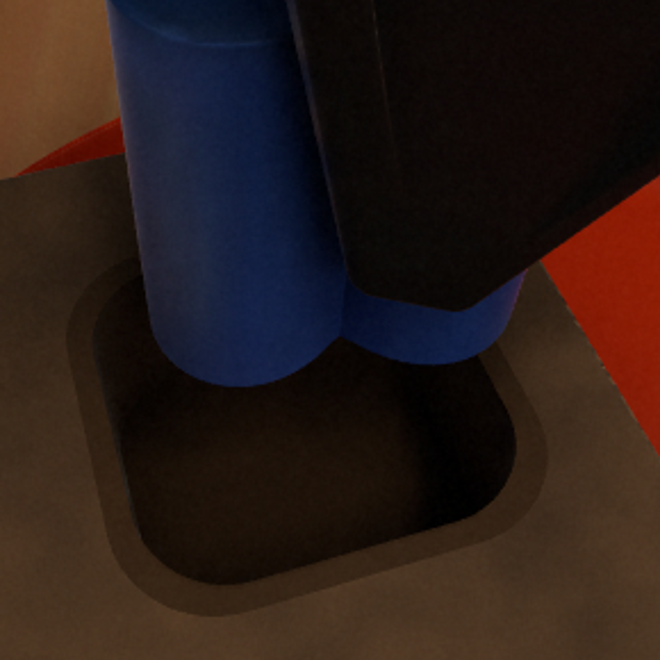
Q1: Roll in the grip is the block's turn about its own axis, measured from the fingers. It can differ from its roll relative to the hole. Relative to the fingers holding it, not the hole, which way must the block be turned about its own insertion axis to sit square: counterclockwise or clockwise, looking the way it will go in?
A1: Counterclockwise

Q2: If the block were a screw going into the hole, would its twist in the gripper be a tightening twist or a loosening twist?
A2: It would be a tightening twist of 5.6 degrees.

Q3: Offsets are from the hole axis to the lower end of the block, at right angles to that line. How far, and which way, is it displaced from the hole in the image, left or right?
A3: 2.1 mm right

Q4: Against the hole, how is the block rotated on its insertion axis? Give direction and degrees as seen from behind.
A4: Clockwise 8.6°

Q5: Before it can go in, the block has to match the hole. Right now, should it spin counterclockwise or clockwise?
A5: counterclockwise

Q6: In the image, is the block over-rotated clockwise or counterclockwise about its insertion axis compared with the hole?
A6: clockwise

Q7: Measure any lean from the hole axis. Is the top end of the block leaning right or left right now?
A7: Right

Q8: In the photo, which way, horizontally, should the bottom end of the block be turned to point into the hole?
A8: Right

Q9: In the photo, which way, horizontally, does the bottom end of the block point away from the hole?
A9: Left

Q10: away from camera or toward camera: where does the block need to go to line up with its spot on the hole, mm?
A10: toward camera, 15.2 mm

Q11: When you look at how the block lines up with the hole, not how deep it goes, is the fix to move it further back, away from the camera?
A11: No
